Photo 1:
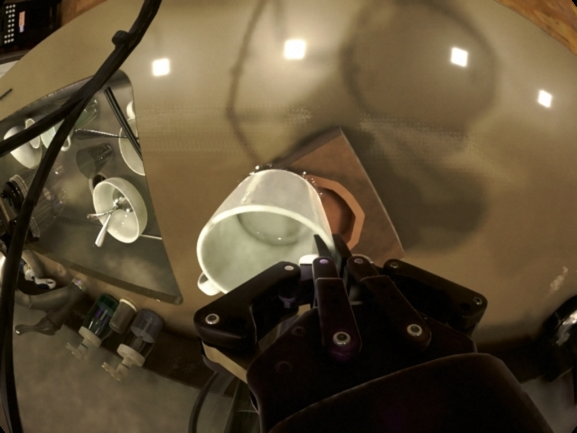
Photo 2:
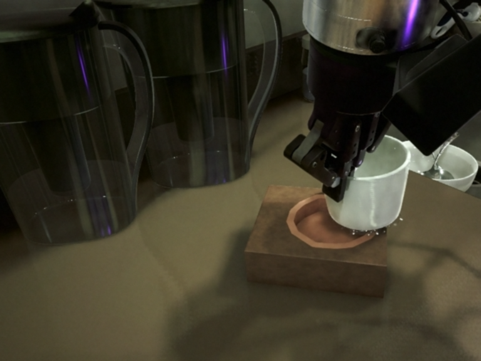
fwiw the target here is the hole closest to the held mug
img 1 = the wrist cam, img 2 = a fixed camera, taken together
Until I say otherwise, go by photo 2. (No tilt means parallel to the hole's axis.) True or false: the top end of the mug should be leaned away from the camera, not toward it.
True
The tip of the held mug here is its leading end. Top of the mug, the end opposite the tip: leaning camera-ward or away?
Camera-ward
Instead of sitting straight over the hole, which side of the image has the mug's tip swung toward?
Right
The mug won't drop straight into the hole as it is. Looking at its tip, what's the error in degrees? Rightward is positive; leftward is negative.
+4°
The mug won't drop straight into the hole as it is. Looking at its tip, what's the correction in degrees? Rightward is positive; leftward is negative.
-4°
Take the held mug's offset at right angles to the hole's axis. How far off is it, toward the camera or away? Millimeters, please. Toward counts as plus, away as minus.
-10 mm
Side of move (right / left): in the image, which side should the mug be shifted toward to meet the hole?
Left
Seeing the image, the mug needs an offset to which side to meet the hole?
The left
